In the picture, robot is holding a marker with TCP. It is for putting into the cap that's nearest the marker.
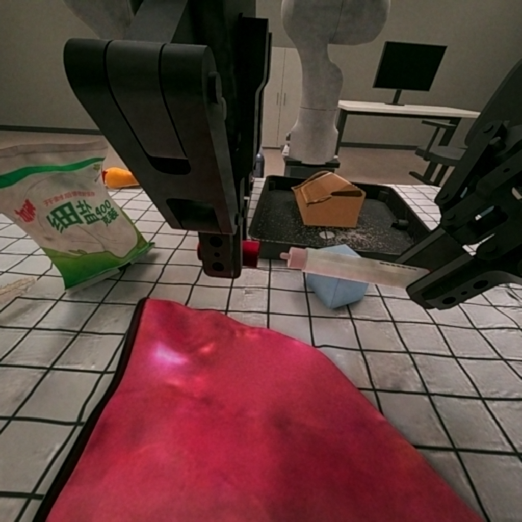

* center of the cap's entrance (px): (258, 254)
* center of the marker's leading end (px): (280, 255)
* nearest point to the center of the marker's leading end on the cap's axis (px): (280, 256)
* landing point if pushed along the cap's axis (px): (258, 253)
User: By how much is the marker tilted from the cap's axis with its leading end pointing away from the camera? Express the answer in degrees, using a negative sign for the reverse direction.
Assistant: -4.1
